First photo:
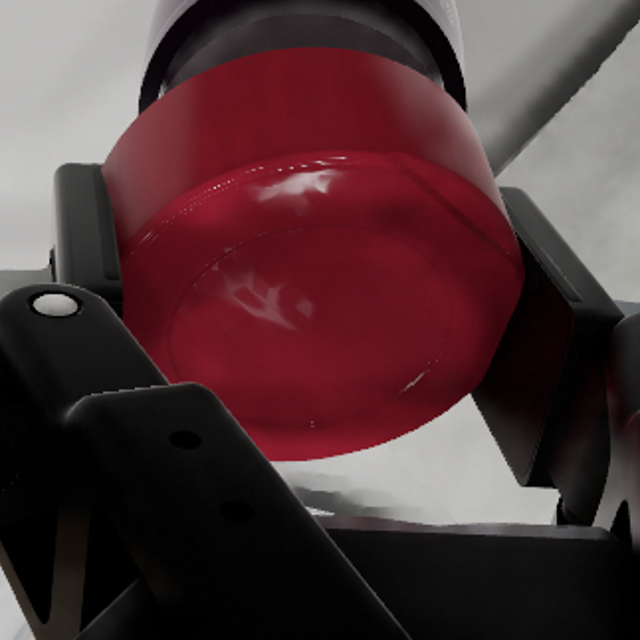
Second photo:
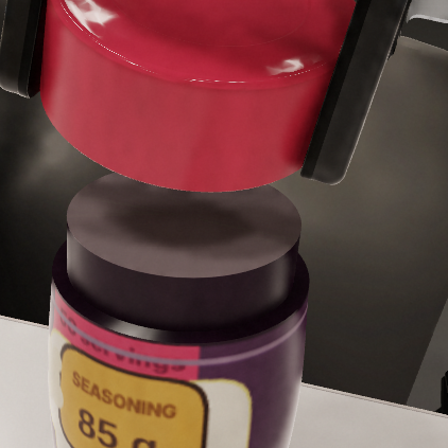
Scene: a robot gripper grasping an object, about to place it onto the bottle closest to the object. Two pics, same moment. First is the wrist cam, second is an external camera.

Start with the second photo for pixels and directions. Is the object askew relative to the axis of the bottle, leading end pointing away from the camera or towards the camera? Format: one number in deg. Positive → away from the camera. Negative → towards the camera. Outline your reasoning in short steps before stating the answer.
Leading end at (183, 98)
10 mm back along its center line: (194, 48)
If it were straight, that would be at (187, 42)
The difference has a component of 4.4 px towards the camera
At about 2.1 px/mm, that's 4.4 / 2.1 = 2.1 mm
Its back end leans asin(2.1 / 10) = 12° that way, so its leading end points away from the camera
=> 12
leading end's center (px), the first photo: (286, 215)
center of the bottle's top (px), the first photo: (298, 159)
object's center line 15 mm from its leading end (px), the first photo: (301, 297)
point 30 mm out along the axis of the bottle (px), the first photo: (296, 270)
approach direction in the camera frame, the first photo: [0.14, -0.58, 0.80]
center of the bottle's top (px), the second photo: (182, 215)
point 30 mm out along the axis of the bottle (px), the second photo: (193, 55)
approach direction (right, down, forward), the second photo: [0.02, 0.83, 0.56]
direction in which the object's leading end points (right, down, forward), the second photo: [-0.07, 0.68, 0.73]
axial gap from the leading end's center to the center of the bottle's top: 21.2 mm
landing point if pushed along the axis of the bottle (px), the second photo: (176, 207)
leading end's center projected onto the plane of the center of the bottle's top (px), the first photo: (288, 141)
